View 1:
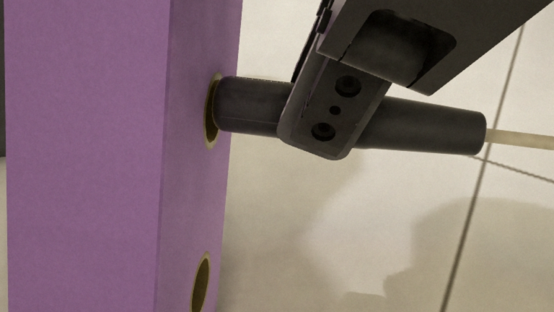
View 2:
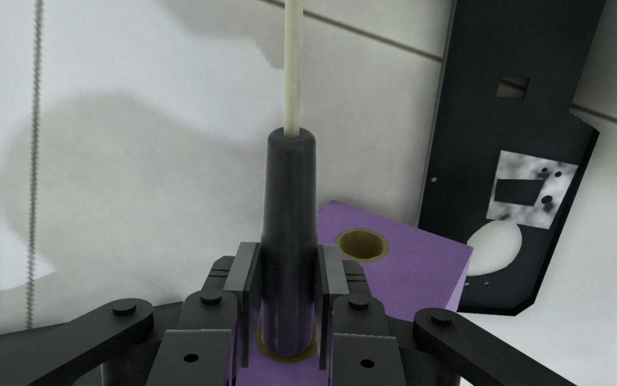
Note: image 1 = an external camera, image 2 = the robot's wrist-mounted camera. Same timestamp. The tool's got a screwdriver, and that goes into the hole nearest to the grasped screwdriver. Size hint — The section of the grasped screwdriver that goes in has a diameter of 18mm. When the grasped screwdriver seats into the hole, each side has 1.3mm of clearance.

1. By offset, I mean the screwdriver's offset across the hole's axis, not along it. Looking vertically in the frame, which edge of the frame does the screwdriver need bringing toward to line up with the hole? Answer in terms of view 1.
The bottom edge

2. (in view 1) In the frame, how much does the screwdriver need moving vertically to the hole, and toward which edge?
2.9 mm, toward the bottom edge

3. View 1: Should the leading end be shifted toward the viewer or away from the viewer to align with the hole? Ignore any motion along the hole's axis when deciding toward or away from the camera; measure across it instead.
away

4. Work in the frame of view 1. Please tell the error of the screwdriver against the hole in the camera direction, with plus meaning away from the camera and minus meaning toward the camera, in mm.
-1.5 mm

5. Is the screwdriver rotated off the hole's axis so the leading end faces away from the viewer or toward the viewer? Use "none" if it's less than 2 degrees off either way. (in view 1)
none

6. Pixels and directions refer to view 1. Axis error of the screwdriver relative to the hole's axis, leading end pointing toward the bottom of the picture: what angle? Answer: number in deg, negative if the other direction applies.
0
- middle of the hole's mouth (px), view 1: (214, 111)
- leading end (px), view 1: (216, 102)
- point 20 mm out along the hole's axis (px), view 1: (275, 118)
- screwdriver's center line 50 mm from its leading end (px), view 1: (374, 121)
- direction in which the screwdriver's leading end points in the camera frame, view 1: [-0.98, -0.13, 0.12]
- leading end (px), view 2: (287, 339)
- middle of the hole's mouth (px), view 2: (289, 334)
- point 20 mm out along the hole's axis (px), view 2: (290, 294)
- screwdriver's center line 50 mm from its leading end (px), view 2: (289, 229)
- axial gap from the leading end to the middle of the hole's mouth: 0.8 mm
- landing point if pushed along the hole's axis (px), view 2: (287, 341)
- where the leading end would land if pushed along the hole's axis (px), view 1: (214, 101)

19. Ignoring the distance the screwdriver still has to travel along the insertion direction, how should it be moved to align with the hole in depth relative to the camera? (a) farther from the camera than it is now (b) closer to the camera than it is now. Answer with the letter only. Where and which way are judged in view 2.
a

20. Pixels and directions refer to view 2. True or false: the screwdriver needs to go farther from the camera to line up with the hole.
True
